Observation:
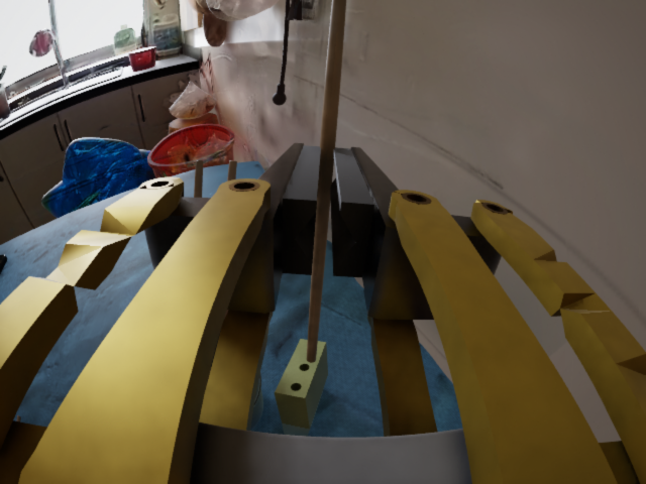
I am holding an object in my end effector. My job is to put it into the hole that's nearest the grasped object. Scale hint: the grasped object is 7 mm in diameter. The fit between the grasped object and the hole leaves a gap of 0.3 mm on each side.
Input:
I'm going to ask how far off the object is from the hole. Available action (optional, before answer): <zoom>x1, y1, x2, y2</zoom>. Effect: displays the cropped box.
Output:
<zoom>270, 290, 380, 400</zoom>
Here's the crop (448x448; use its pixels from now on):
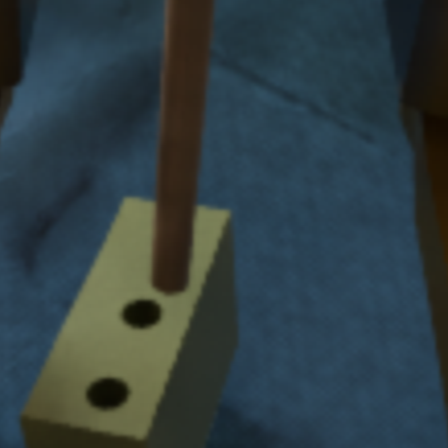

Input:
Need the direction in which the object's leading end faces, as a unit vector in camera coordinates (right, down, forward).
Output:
[-0.07, 0.84, 0.53]

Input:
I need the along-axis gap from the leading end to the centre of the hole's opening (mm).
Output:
9 mm

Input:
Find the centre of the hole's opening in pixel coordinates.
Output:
(141, 313)

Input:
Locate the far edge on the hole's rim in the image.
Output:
(140, 299)

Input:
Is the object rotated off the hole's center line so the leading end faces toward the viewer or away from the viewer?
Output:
Away

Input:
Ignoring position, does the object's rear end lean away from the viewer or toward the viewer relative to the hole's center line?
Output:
Toward

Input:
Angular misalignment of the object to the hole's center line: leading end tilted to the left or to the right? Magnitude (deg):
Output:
Left, 5°

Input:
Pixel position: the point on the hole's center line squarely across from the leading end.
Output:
(137, 279)

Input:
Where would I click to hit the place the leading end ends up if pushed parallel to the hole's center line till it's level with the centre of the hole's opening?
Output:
(173, 315)

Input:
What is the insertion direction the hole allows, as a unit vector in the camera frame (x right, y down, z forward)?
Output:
[0.05, 0.93, 0.36]

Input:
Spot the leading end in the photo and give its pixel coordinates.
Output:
(169, 280)

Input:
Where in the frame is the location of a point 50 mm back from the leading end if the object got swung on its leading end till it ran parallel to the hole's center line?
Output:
(147, 46)
